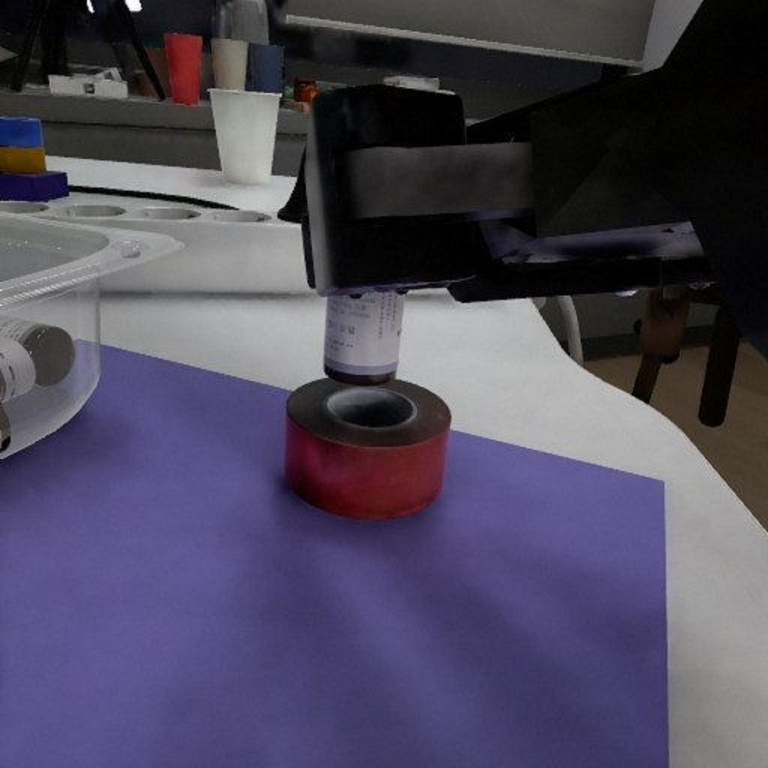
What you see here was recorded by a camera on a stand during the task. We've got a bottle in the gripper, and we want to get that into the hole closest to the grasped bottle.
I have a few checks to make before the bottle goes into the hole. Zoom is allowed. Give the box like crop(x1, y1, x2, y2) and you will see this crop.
crop(240, 240, 460, 460)
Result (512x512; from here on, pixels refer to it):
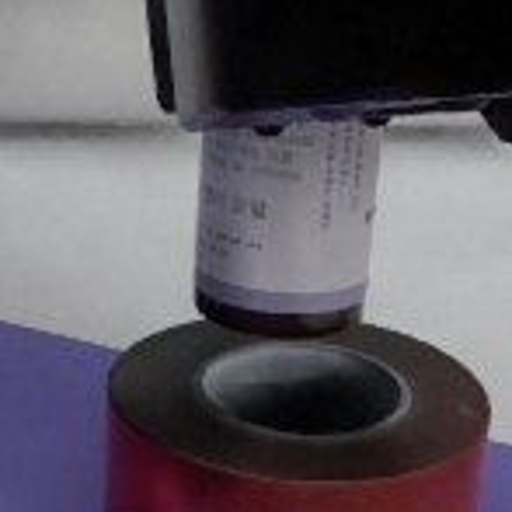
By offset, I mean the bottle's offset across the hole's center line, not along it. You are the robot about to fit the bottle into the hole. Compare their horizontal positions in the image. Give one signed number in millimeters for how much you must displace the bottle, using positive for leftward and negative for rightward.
-4.3 mm
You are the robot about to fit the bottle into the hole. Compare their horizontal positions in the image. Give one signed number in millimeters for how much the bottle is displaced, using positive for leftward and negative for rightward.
+4.3 mm
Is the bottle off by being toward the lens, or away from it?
Away from the lens, 5.6 mm.
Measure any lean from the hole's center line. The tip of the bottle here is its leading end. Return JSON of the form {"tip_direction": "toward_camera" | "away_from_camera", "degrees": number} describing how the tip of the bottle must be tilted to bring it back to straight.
{"tip_direction": "away_from_camera", "degrees": 3}
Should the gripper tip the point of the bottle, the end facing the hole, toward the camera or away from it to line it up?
Away from it
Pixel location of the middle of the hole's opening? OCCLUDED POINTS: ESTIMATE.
(304, 387)
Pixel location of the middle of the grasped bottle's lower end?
(278, 312)
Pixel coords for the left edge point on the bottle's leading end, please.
(192, 305)
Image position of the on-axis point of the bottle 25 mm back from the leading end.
(291, 132)
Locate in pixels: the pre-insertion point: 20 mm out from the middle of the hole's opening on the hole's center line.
(315, 248)
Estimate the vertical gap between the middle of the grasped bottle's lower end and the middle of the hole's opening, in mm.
8.3 mm
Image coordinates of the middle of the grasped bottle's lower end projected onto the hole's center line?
(308, 331)
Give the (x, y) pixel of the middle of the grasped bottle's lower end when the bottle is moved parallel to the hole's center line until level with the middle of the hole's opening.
(274, 367)
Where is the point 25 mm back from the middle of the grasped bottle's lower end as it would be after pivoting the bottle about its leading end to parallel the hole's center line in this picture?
(290, 135)
